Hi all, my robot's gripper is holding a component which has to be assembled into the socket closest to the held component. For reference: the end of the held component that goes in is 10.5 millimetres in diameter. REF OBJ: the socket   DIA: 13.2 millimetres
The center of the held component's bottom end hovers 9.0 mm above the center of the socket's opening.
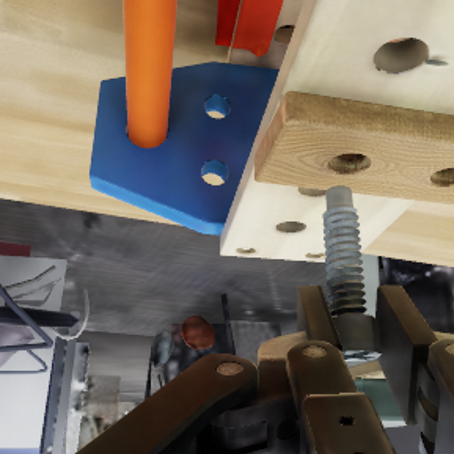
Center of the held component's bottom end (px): (338, 190)
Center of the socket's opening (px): (349, 164)
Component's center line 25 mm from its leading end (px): (344, 265)
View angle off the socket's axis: 61.9°
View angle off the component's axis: 64.3°
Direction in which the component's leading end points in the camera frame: [-0.01, -0.94, 0.35]
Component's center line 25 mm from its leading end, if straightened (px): (342, 266)
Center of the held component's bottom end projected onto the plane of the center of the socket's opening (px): (337, 165)
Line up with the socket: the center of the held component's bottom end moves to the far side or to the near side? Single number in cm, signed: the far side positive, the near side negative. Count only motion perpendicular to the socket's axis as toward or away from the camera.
-0.02
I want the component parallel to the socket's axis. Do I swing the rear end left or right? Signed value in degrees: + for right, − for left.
-1.4
